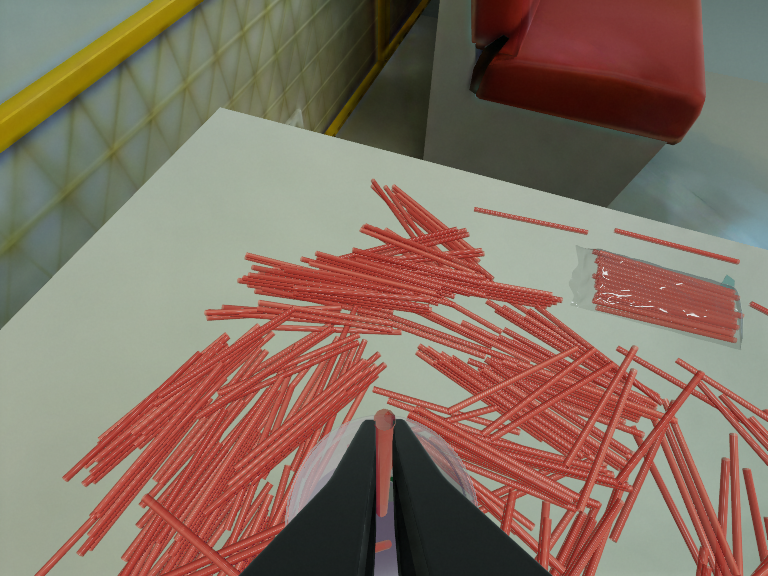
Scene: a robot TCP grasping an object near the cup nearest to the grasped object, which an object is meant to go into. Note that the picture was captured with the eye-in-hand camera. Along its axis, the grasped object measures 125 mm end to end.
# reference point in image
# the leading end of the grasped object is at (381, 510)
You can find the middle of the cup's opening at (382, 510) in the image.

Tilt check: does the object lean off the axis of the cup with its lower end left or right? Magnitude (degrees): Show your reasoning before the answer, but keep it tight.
Lower end at (381, 510)
50 mm back along its center line: (382, 487)
If it were straight, that would be at (382, 495)
The difference has a component of 0.2 px left
At about 2.6 px/mm, that's 0.2 / 2.6 = 0.1 mm
Its top leans asin(0.1 / 50) = 0° that way
Answer: 0°
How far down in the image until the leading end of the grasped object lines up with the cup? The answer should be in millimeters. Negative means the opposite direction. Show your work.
Lower end at (381, 510), cup at (382, 510)
Gap along the axis ≈ 1.3 mm
Pushed straight in, it lands at (381, 511)
Its miss has a component of 0.5 px down in the image
Scale that way ≈ 2.32 px/mm
Offset = 0.5 / 2.32 = 0.2 mm
Answer: -0.2
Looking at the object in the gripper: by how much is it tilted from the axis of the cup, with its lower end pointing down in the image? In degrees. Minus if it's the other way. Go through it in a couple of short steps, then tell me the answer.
Lower end at (381, 510)
50 mm back along its center line: (382, 487)
If it were straight, that would be at (382, 495)
The difference has a component of 8.3 px up in the image
At about 2.86 px/mm, that's 8.3 / 2.86 = 2.9 mm
Its top leans asin(2.9 / 50) = 3° that way, so its lower end points down in the image
Answer: 3
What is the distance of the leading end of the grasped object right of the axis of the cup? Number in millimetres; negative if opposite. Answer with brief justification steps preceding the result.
Lower end at (381, 510), cup at (382, 510)
Gap along the axis ≈ 1.3 mm
Pushed straight in, it lands at (381, 511)
Its miss has a component of 1.2 px left
Scale that way ≈ 2.07 px/mm
Offset = 1.2 / 2.07 = 0.6 mm
Answer: -0.6
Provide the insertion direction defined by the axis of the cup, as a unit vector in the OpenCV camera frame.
[-0.01, 0.55, 0.84]
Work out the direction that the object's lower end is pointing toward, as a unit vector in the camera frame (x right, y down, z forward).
[-0.01, 0.60, 0.80]
